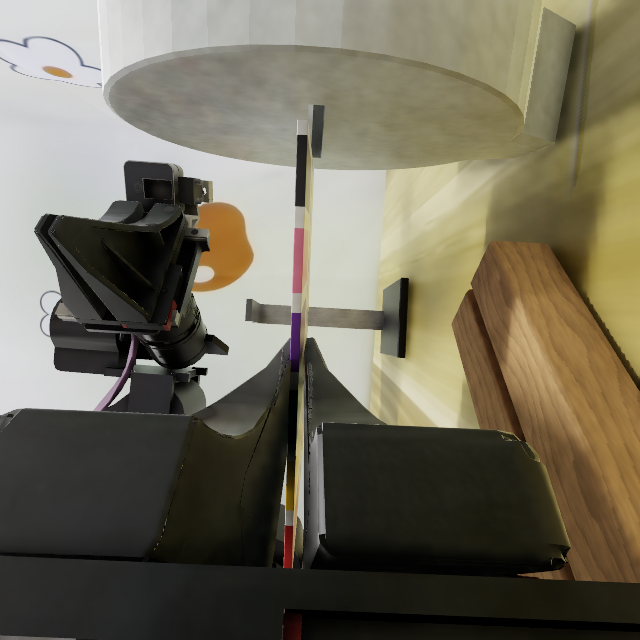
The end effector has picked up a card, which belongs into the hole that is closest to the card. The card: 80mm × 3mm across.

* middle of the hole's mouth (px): (316, 138)
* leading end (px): (308, 151)
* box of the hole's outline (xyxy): [307, 104, 325, 158]
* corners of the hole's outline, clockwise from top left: (307, 104), (325, 105), (321, 158), (310, 157)
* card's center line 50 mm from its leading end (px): (303, 284)
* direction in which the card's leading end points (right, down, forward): [0.05, -0.98, -0.21]
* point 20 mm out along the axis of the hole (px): (313, 188)
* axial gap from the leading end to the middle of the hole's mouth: 9.0 mm
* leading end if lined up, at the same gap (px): (315, 161)
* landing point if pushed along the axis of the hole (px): (309, 125)
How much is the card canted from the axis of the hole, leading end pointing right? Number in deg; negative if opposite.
-0.7
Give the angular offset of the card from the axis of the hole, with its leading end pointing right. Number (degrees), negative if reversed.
-0.7
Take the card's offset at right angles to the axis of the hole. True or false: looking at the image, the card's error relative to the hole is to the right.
False
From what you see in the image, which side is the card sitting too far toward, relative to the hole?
The left
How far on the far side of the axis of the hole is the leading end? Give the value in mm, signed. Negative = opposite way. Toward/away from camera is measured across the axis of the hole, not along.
-17.3
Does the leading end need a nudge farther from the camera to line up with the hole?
yes
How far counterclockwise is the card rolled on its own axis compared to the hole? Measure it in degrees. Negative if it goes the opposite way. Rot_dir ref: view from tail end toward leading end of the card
1.1
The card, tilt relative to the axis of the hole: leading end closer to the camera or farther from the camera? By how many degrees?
farther, 0.5°
